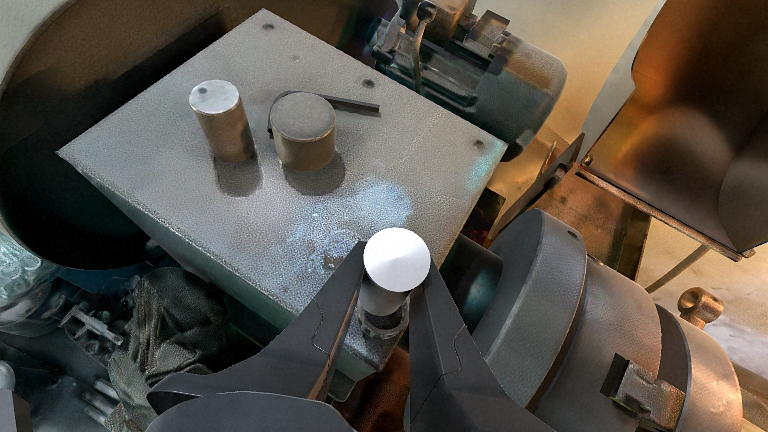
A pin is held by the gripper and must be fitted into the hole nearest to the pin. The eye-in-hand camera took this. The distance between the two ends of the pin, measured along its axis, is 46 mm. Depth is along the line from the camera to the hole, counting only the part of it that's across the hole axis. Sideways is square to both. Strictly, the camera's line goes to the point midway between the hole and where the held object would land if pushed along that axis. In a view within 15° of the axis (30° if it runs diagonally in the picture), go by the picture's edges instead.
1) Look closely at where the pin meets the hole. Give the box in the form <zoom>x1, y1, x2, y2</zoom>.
<zoom>320, 240, 450, 370</zoom>
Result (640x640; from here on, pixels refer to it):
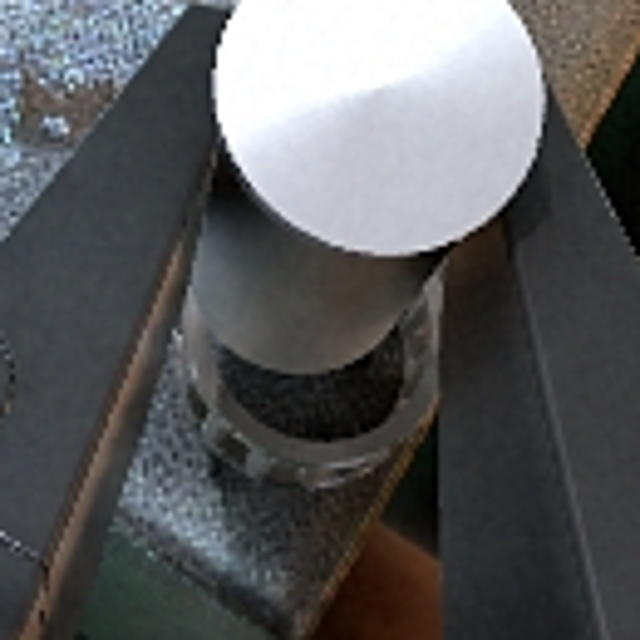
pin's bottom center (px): [298, 260]
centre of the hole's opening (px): [320, 325]
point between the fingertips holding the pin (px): [337, 74]
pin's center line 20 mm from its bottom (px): [328, 197]
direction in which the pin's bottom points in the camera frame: [-0.12, 0.44, 0.89]
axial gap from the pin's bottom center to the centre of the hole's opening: 6.4 mm
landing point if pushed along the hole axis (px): [289, 278]
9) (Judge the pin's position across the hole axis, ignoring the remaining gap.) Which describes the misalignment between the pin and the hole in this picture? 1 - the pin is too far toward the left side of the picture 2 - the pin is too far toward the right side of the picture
1
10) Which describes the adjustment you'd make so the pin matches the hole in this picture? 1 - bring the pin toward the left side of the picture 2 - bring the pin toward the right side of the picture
2
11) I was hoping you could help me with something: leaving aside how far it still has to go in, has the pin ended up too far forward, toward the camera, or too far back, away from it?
back
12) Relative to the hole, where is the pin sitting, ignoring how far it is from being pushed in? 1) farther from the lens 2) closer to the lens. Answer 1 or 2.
1
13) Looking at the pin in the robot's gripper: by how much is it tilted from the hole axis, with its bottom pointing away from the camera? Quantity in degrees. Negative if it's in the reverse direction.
1
